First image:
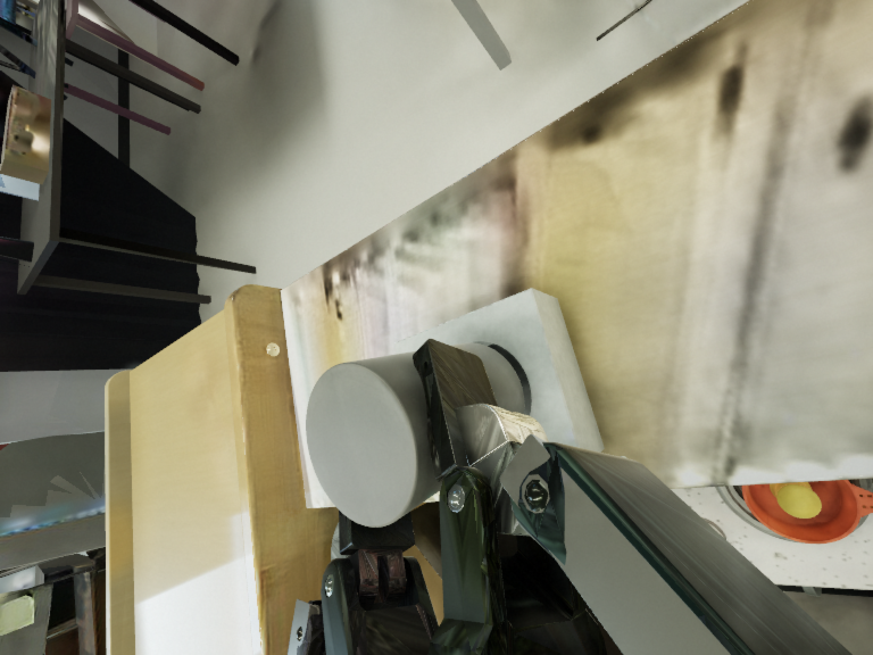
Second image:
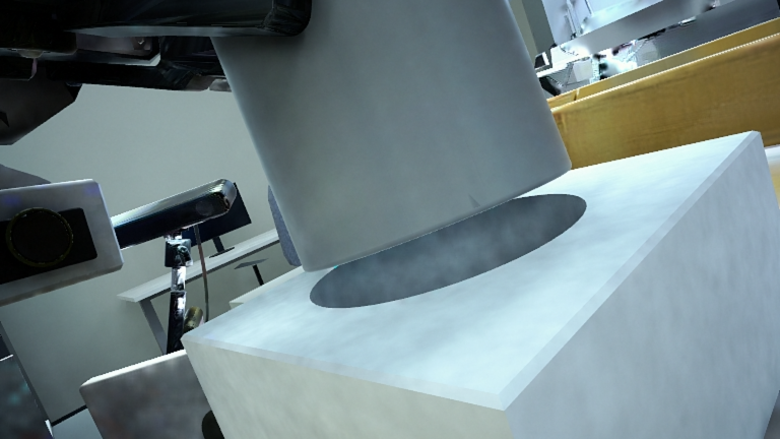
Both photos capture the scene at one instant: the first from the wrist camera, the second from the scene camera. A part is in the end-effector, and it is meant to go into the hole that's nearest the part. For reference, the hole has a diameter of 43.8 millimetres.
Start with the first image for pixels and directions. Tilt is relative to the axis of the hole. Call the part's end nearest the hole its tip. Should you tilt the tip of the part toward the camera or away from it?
away
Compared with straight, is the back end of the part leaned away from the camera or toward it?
Away from the camera
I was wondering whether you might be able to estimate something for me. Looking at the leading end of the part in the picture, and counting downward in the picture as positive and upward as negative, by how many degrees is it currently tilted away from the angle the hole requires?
-6°
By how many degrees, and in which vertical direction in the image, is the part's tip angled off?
6° up
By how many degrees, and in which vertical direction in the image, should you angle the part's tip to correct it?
6° down
